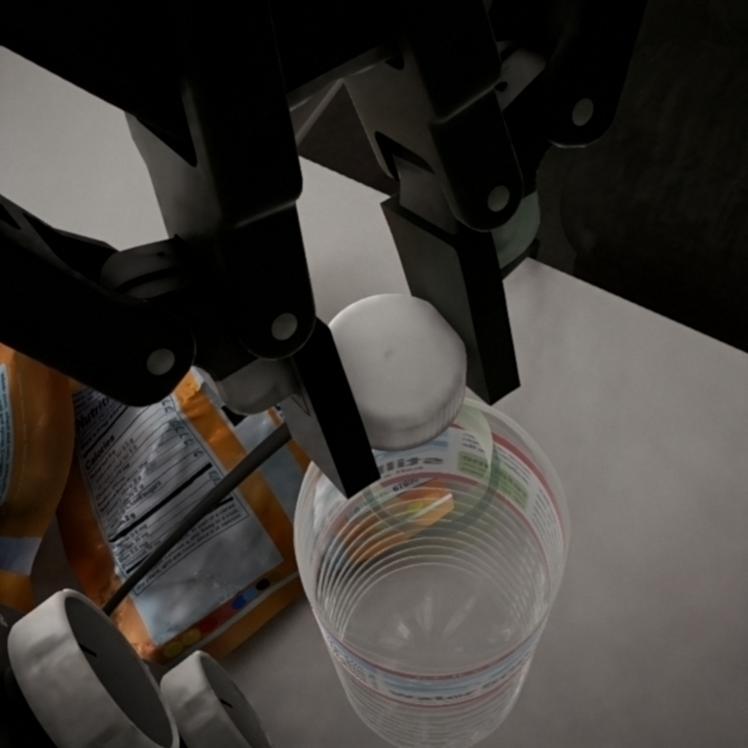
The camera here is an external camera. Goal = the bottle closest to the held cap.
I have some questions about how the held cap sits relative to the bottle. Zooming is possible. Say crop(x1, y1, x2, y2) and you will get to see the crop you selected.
crop(230, 240, 610, 620)
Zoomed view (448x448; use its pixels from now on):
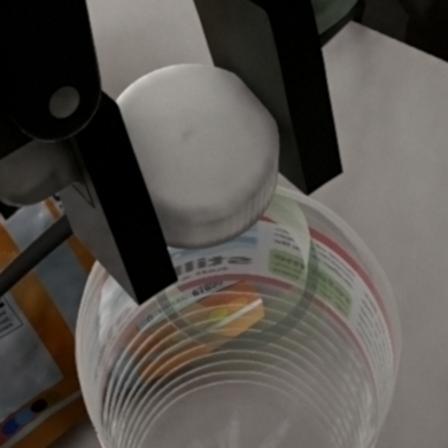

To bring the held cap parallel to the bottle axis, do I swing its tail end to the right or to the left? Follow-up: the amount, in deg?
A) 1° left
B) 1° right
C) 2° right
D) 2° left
D

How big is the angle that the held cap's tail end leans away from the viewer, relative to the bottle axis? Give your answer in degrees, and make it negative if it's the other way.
0

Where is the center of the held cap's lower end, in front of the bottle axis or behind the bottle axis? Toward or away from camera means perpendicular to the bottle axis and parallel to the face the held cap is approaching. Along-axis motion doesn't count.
behind

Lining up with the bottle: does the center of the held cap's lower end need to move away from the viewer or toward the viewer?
toward

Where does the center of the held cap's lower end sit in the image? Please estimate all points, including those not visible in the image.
(191, 170)

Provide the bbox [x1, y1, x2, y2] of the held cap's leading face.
[105, 96, 277, 248]

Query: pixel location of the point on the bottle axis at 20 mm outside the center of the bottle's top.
(232, 216)

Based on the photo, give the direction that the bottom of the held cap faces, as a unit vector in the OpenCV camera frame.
[0.03, 0.47, 0.88]

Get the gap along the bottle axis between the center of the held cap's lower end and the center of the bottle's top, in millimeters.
17.0

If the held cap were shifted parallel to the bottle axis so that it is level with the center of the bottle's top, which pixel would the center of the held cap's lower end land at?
(195, 215)
